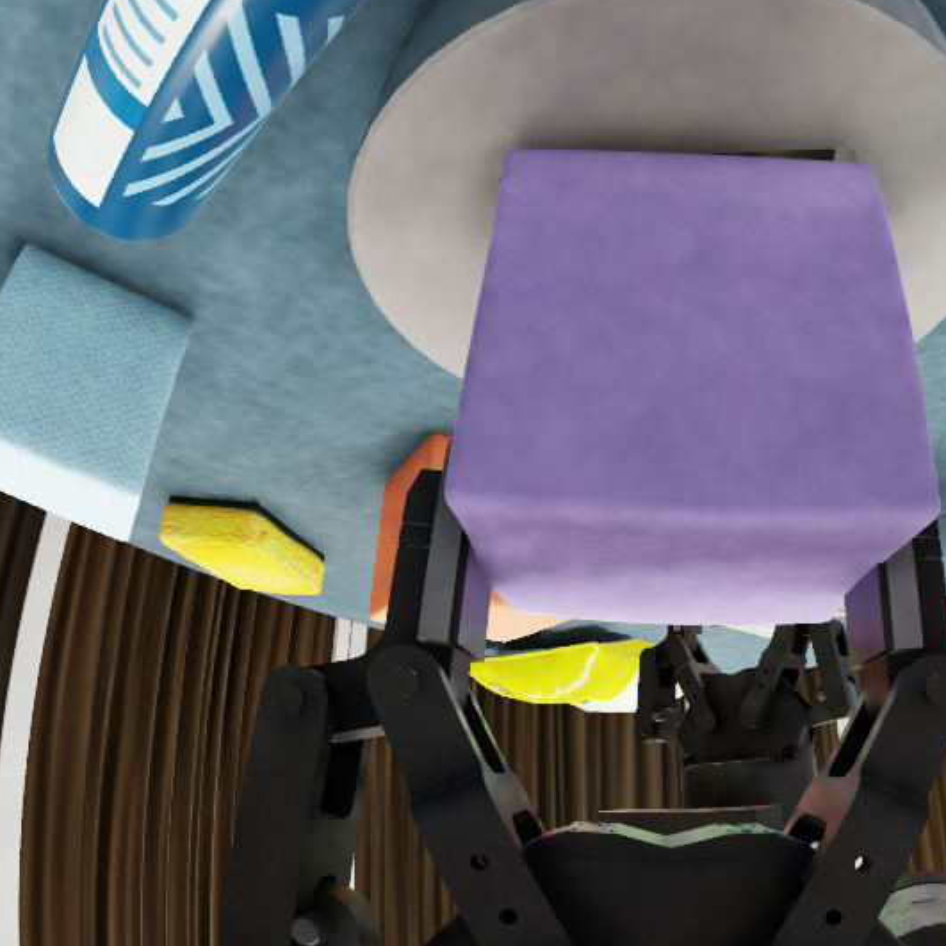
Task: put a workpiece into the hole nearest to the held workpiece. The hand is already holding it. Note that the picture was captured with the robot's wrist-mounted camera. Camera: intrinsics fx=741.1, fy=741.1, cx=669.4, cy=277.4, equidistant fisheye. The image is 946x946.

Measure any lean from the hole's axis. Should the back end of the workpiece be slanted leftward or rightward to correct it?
It should be slanted rightward.
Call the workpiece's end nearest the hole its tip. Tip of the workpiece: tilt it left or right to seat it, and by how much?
Left by 4°
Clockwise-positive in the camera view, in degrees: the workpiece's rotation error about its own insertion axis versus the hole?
4°
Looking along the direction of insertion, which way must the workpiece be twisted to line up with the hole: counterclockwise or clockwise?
counterclockwise
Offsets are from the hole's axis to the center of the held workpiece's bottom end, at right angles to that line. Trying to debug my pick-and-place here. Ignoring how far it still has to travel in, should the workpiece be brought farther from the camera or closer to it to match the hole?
Farther
